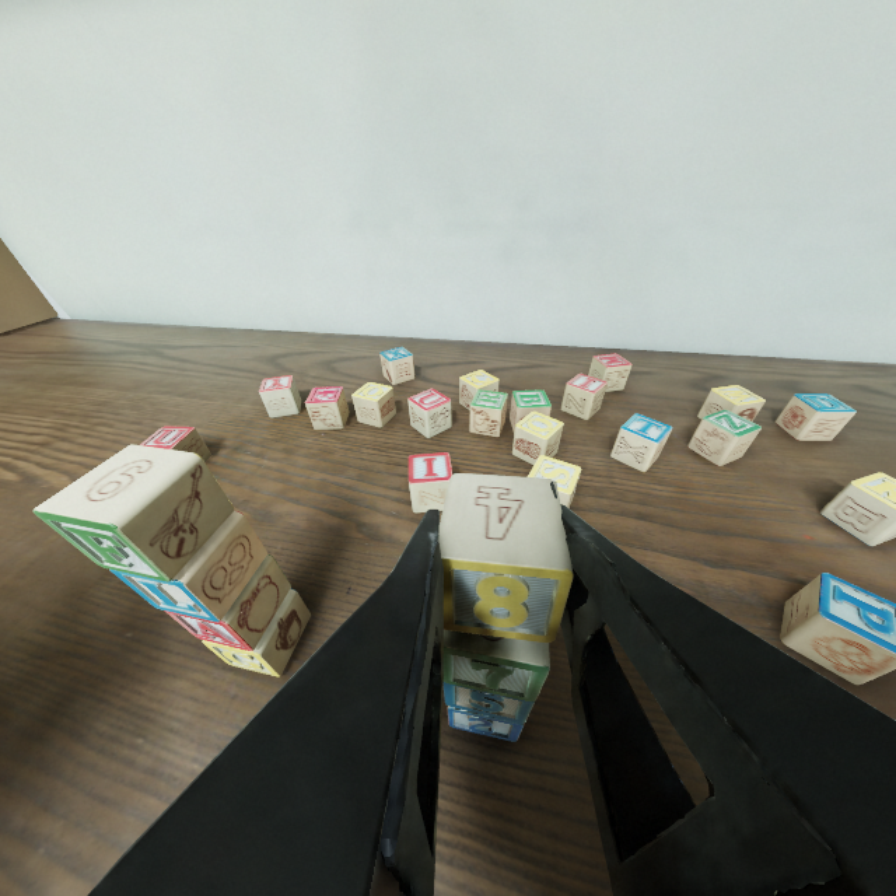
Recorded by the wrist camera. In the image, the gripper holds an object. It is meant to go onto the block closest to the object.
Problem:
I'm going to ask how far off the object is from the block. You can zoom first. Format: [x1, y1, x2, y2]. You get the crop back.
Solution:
[340, 460, 600, 720]
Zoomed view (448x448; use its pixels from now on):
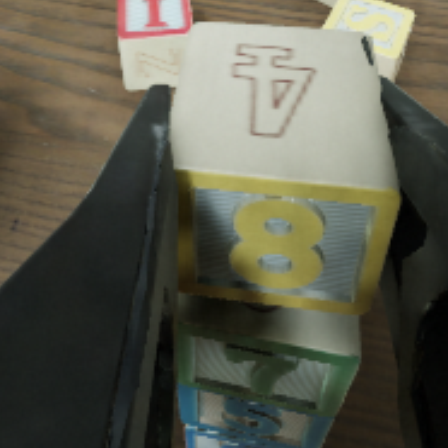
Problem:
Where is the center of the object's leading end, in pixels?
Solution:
[269, 216]
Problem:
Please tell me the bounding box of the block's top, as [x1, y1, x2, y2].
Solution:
[169, 154, 360, 360]
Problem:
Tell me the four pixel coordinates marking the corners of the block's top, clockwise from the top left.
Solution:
[202, 154], [354, 178], [360, 360], [169, 321]
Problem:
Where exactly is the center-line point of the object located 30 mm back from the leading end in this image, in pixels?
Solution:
[278, 90]
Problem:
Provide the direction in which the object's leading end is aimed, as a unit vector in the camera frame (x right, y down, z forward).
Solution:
[0.04, 0.83, 0.56]
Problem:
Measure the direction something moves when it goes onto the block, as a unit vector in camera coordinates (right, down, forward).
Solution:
[0.03, 0.77, 0.63]
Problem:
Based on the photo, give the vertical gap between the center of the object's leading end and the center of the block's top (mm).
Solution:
4 mm
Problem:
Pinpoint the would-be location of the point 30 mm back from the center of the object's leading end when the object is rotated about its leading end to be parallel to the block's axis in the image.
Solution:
[283, 105]
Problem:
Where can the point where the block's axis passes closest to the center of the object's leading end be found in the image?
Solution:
[272, 230]
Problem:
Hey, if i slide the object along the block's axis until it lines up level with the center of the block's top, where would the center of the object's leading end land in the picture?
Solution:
[267, 229]
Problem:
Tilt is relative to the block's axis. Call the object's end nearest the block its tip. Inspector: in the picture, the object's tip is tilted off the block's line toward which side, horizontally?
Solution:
Right
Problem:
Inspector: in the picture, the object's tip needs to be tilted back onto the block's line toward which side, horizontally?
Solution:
Left
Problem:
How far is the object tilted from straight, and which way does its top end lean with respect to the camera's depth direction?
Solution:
5 degrees, top end away from the camera
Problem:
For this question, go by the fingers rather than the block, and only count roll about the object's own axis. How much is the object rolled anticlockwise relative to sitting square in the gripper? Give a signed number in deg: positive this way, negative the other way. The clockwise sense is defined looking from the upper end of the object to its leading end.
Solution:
-8
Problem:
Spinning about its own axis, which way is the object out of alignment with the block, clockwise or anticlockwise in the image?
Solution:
It's out anticlockwise.
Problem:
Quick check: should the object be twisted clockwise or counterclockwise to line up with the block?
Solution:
clockwise
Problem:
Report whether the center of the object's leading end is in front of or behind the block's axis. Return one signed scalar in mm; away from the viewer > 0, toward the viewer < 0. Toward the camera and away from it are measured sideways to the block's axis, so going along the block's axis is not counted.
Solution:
2
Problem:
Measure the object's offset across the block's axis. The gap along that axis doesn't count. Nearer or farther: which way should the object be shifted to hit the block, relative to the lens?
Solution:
Nearer
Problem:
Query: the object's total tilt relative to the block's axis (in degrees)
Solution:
5°
